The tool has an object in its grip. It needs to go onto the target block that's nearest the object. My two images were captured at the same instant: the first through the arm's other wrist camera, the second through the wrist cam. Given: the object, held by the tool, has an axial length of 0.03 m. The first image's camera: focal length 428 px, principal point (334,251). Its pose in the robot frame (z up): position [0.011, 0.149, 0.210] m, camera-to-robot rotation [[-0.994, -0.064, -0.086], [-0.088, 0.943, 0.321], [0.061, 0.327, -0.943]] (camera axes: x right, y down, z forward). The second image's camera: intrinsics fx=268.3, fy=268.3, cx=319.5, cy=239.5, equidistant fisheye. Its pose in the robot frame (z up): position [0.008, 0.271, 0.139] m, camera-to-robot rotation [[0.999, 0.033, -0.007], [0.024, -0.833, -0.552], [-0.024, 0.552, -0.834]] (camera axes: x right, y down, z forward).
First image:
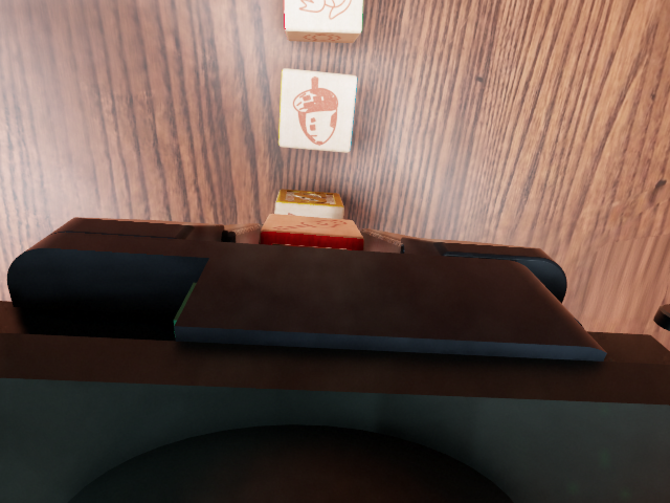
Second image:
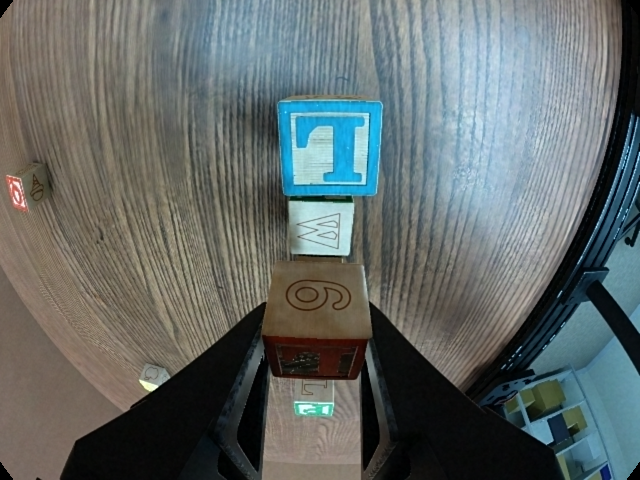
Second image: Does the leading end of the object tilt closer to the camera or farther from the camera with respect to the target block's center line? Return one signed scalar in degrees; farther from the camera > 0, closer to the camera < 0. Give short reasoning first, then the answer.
If it were straight, the object would be seen about 44° from end-on
It's seen about 49° from end-on
Its tail end leans 49 - 44 = 5° farther from the camera, so its leading end points closer to the camera
Final answer: -5
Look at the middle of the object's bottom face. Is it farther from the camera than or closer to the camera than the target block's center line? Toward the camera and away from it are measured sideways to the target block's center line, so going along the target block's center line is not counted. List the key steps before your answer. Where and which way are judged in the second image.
The second image: leading end at (318,289), target block at (320,230)
The first image: leading end at (308,257), target block at (307,237)
Let g be the gap along the axis, d the offset away from the second image's camera, and s the offset to the right in the second image
s ≈ 0.1 mm
In the second image it looks 21.9 mm out along the axis: 0.52 g + 0.85 d = 21.9
In the first image it looks 7.1 mm out along the axis: 0.3 g - 0.95 d - 0.08 s = 7.1
Solving: g = 35.8 mm, d = 3.8 mm
Final answer: Farther
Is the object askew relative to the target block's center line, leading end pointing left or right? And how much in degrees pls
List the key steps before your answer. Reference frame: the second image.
Leading end at (318,289)
20 mm back along its center line: (316,336)
If it were straight, that would be at (316,333)
The difference has a component of 0.4 px right
At about 3.14 px/mm, that's 0.4 / 3.14 = 0.1 mm
Its tail end leans asin(0.1 / 20) = 0° that way
Final answer: 0°
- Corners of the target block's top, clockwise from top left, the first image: (274,201), (345,206), (338,271), (272,267)
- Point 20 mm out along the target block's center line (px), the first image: (308,252)
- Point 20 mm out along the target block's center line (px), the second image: (319,256)
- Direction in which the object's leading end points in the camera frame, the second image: [0.02, -0.62, 0.78]
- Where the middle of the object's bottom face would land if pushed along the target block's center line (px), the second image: (320,237)
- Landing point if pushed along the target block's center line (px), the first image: (308,229)
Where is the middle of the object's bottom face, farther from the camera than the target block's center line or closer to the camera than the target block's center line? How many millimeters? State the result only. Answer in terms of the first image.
Closer, 3.7 mm
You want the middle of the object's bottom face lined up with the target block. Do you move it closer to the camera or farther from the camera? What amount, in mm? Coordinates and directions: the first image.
Farther, 3.7 mm
